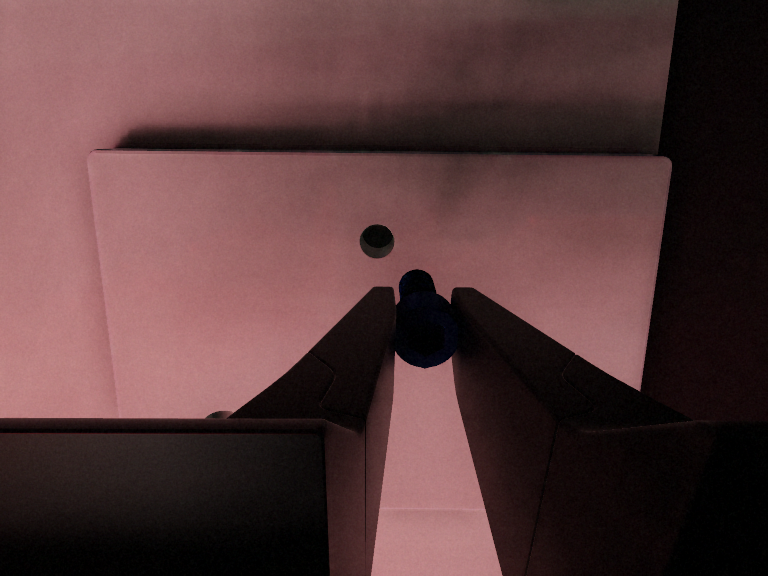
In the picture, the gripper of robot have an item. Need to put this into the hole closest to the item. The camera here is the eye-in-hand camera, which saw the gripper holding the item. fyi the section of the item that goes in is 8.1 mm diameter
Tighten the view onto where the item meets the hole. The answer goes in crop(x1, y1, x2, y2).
crop(350, 190, 510, 350)
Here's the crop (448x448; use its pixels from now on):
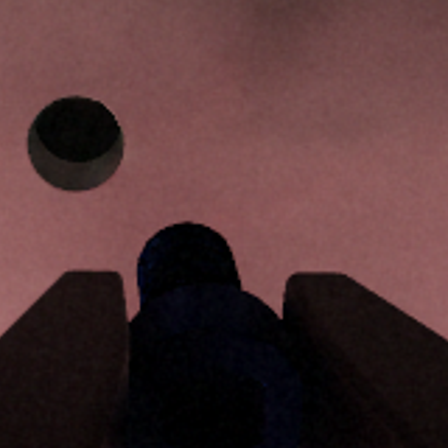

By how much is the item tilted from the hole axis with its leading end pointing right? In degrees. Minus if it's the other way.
-1

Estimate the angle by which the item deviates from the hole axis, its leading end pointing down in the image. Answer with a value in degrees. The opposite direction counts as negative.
-5

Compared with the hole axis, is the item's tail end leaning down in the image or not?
Yes

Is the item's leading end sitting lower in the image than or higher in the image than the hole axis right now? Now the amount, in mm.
6 mm lower

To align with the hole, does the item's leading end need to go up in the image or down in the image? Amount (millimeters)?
6 mm up
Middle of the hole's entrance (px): (76, 144)
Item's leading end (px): (185, 266)
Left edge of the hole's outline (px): (28, 144)
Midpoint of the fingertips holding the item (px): (187, 340)

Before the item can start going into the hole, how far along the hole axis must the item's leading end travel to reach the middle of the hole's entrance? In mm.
Hard to tell from nearly end-on: roughly 19 to 34 mm. A side view would help.
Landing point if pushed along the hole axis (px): (174, 210)
